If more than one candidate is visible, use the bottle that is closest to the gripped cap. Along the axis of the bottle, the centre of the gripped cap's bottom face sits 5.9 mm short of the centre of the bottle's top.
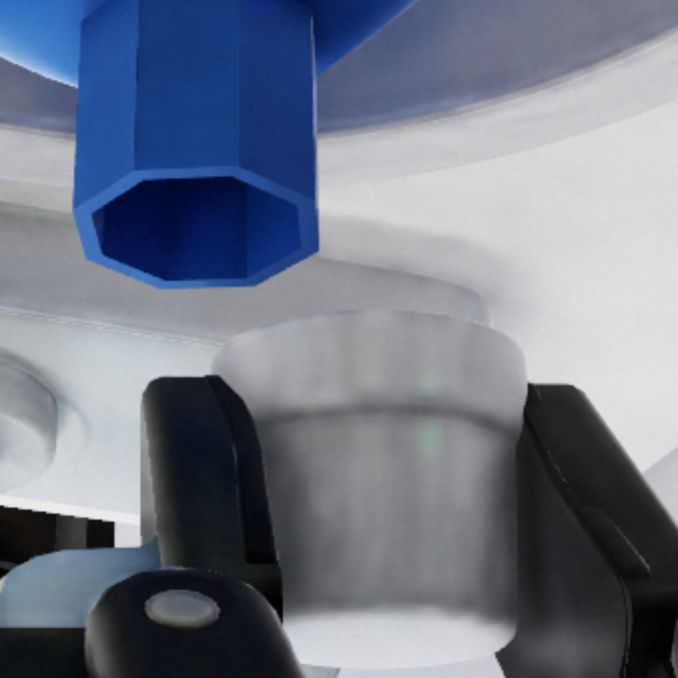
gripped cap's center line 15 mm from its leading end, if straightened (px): (374, 535)
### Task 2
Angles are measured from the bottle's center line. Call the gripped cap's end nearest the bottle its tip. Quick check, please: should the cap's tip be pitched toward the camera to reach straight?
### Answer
No
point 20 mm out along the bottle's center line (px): (197, 464)
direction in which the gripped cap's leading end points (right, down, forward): [0.03, -0.92, 0.39]
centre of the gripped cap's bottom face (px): (366, 363)
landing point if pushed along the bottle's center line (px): (363, 299)
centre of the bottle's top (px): (197, 232)
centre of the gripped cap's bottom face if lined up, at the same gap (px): (197, 298)
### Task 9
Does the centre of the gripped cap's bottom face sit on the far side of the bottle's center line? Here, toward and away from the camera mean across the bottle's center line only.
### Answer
yes
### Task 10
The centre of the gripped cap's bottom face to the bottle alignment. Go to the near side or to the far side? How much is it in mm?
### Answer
near side, 11.6 mm
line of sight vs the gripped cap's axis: 71°
